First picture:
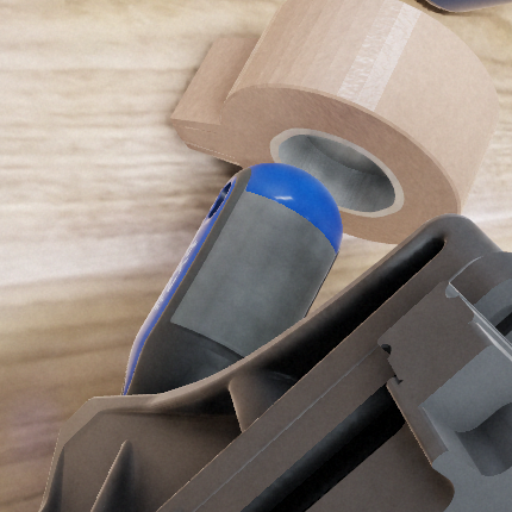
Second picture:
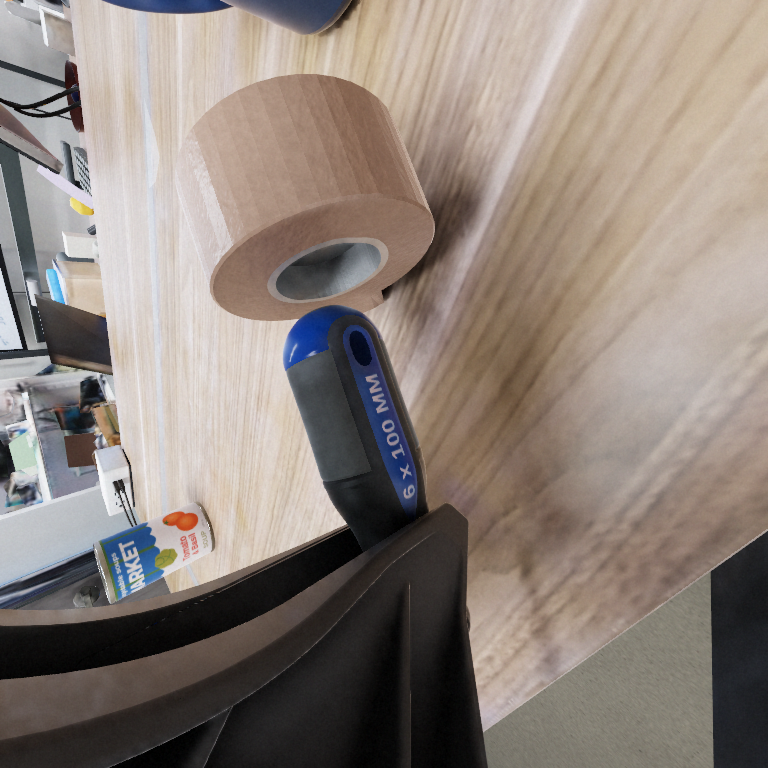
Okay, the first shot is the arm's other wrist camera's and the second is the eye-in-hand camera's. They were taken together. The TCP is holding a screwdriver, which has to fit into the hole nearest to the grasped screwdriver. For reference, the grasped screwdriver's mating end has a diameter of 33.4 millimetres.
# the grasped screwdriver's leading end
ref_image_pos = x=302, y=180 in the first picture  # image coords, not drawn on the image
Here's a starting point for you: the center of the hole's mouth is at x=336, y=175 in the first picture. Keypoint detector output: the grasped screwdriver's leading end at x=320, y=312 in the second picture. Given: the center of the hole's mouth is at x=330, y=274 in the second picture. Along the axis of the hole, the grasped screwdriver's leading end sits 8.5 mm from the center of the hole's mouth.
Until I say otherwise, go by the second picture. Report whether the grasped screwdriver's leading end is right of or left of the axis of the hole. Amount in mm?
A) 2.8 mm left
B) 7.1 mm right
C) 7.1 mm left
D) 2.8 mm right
C

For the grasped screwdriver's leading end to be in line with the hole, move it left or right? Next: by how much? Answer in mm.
Right, 7.1 mm

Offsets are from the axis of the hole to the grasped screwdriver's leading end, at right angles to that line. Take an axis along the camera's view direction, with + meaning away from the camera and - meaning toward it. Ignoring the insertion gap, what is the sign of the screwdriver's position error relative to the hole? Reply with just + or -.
+

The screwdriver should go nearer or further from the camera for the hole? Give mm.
Nearer, 6.3 mm.

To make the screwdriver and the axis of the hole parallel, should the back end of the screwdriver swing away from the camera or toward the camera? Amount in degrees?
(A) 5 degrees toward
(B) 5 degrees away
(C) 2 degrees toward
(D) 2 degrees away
C

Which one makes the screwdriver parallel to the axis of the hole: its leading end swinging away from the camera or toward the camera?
Away
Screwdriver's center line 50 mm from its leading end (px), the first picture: x=213, y=346
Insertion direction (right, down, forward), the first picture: [0.40, -0.87, 0.31]
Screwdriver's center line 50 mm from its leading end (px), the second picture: x=369, y=454
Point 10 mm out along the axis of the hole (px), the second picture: x=340, y=303
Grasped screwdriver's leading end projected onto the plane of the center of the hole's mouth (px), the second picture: x=312, y=288
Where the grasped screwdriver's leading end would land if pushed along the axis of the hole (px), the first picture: x=315, y=154
